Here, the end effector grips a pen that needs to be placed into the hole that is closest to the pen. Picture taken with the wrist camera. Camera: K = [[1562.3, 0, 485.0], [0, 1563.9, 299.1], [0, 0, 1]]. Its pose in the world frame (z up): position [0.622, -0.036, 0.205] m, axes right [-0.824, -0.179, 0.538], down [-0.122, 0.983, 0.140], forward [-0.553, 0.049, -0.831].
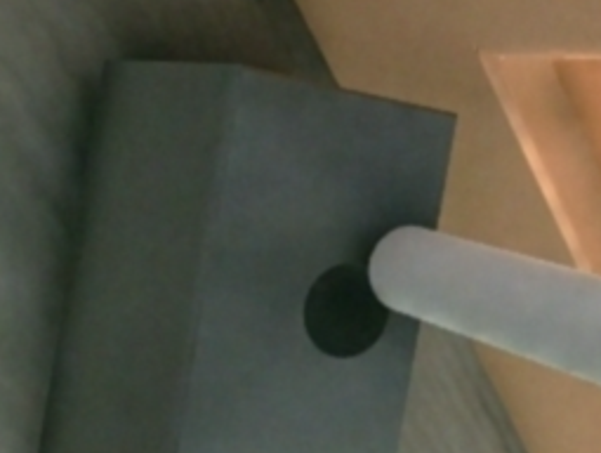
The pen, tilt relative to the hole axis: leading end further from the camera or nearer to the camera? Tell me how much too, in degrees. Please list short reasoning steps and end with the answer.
Leading end at (402, 267)
30 mm back along its center line: (545, 312)
If it were straight, that would be at (549, 303)
The difference has a component of 1.6 px nearer to the camera
At about 8.01 px/mm, that's 1.6 / 8.01 = 0.2 mm
Its rear end leans asin(0.2 / 30) = 0° that way
Answer: 0 degrees
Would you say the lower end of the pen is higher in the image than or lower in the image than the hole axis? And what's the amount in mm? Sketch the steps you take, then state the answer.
Leading end at (402, 267), hole at (347, 310)
Gap along the axis ≈ 2.3 mm
Pushed straight in, it lands at (393, 264)
Its miss has a component of 56.8 px toward the top of the picture
Scale that way ≈ 8.51 px/mm
Offset = 56.8 / 8.51 = 6.7 mm
Answer: Higher, 6.7 mm
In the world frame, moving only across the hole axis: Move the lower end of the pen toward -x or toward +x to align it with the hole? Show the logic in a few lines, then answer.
Move toward the bottom of the picture ≈ 6.7 mm, along [0.11, 0.99, 0.00]
Move further from the camera ≈ -4.3 mm, along [-0.99, 0.11, 0.00]
x: 6.7 × 0.11 + -4.3 × -0.99 = 5.0 mm
Answer: +x
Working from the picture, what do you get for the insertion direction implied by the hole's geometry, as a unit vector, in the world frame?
[0.00, 0.00, -1.00]
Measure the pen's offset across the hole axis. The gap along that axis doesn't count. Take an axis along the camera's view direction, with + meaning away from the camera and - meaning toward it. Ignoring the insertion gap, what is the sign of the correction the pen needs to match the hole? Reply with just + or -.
-
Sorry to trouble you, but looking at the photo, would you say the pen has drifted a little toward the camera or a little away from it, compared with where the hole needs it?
away
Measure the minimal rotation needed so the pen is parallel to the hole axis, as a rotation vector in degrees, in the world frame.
[2, -1, 0]
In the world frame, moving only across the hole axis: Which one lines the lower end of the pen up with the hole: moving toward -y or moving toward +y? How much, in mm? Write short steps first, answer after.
Move toward the bottom of the picture ≈ 6.7 mm, along [0.11, 0.99, 0.00]
Move further from the camera ≈ -4.3 mm, along [-0.99, 0.11, 0.00]
y: 6.7 × 0.99 + -4.3 × 0.11 = 6.2 mm
Answer: +y, 6.2 mm
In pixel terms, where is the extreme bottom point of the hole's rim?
(333, 357)
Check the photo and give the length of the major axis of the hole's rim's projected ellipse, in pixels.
97 px
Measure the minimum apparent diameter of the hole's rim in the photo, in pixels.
84 px
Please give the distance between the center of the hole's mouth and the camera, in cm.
18.3 cm
